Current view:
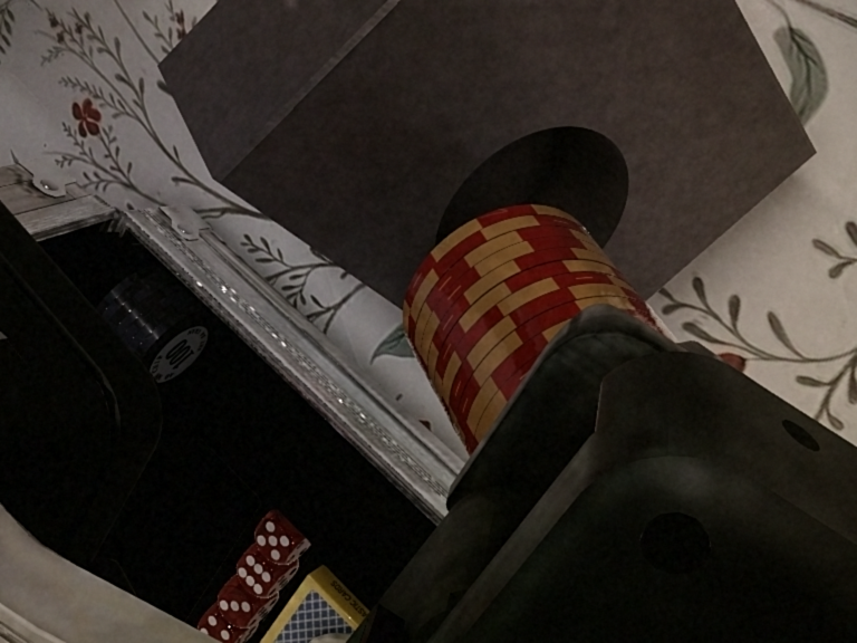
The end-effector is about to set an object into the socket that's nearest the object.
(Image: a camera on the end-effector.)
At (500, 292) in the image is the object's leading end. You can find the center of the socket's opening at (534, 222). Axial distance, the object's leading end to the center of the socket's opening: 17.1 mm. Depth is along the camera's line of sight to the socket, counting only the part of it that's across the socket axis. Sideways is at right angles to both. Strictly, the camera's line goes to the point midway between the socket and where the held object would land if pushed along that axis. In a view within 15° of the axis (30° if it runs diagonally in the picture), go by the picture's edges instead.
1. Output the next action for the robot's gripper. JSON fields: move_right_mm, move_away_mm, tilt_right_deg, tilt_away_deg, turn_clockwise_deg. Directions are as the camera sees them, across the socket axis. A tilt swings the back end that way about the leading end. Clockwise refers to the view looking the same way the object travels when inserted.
{"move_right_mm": 13.7, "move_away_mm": 9.3, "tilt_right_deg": 1, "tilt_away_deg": 4, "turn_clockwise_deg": 0}
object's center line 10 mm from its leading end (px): (522, 325)
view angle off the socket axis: 48°
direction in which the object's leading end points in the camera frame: [-0.35, -0.62, 0.70]
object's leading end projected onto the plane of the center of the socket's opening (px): (461, 239)
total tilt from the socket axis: 4°
